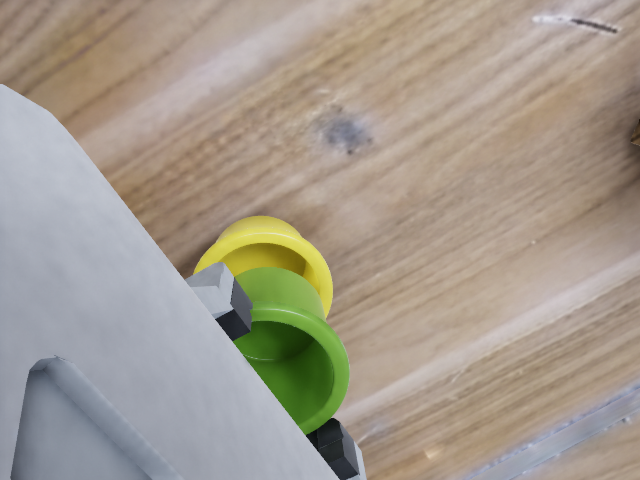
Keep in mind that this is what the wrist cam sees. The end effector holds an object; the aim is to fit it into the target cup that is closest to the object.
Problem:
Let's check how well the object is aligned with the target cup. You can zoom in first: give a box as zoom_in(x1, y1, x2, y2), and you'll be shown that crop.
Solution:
zoom_in(130, 180, 400, 450)
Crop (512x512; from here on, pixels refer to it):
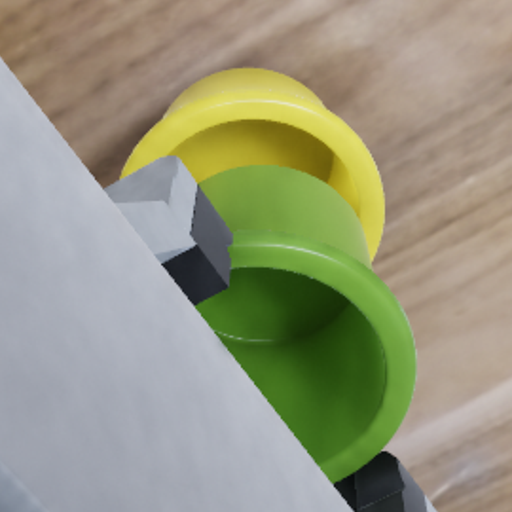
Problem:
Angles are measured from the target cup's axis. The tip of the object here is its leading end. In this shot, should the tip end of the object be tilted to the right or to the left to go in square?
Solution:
It should be tilted to the left.
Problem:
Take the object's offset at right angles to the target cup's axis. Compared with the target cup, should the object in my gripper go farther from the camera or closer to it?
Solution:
It should go farther from the camera.
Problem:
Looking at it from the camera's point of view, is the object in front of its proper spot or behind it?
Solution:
front
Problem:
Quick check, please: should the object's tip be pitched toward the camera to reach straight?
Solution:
No
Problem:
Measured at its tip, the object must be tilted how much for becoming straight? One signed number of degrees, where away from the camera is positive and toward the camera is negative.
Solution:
+3°
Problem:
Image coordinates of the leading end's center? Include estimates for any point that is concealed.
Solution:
(263, 256)
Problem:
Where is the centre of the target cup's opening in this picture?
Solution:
(251, 221)
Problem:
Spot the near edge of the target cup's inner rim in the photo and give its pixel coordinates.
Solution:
(244, 119)
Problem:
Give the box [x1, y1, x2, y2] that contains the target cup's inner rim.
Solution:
[140, 120, 360, 316]
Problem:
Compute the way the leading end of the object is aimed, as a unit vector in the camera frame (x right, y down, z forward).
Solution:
[-0.05, -0.41, 0.91]
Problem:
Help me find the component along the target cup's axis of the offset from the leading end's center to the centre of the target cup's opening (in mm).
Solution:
17.0 mm
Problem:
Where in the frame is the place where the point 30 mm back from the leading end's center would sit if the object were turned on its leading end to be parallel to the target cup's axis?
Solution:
(270, 345)
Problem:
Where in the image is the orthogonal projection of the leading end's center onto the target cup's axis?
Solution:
(254, 262)
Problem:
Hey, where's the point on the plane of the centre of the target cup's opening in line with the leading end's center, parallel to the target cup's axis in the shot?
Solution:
(260, 216)
